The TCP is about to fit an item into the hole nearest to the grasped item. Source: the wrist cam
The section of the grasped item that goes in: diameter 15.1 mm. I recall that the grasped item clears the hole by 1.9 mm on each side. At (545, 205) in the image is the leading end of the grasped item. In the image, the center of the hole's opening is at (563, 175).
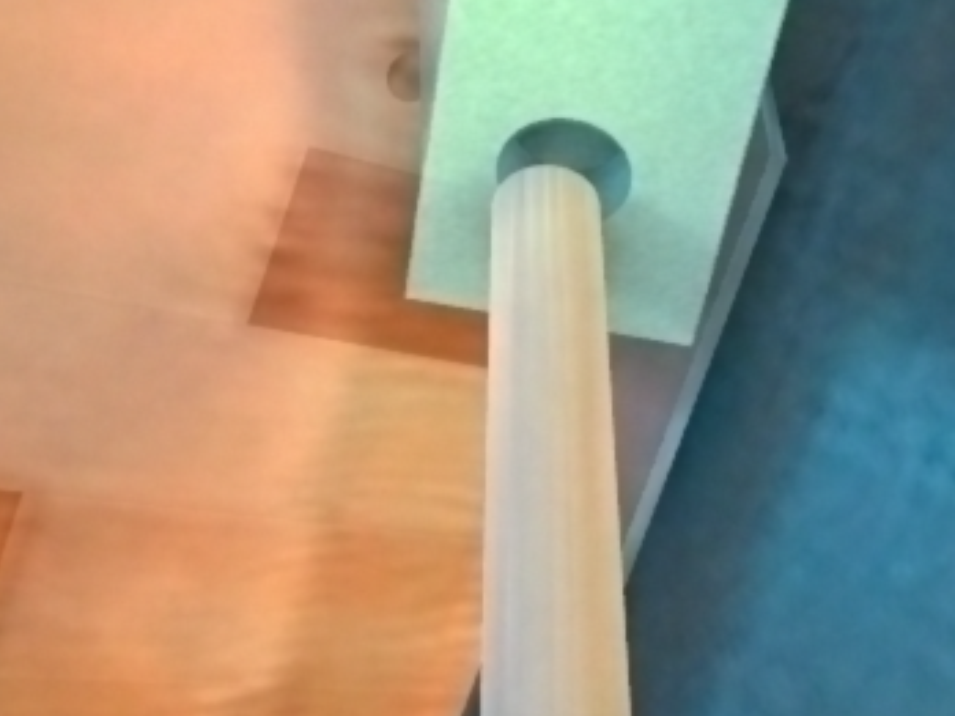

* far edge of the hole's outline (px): (556, 229)
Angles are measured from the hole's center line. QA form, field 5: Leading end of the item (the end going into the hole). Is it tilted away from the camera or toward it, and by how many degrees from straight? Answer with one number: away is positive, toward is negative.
-3.5°
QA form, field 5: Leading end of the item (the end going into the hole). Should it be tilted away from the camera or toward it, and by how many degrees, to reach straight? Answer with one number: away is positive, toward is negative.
3.5°
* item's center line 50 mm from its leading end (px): (546, 481)
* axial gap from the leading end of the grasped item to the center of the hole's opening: 1.8 mm
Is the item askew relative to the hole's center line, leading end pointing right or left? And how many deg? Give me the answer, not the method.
left, 5.3°
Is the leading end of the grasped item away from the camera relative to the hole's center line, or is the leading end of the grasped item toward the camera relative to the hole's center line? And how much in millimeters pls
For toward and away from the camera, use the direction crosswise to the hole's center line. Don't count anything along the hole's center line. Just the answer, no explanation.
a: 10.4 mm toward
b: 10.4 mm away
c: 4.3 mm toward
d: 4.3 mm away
d
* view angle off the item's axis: 39.6°
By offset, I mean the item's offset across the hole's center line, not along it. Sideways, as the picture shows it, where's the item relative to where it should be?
Too far left
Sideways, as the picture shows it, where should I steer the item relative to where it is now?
Further right
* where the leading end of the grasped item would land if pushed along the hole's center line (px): (547, 198)
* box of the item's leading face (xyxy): [492, 163, 599, 245]
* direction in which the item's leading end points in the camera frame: [-0.06, -0.62, 0.78]
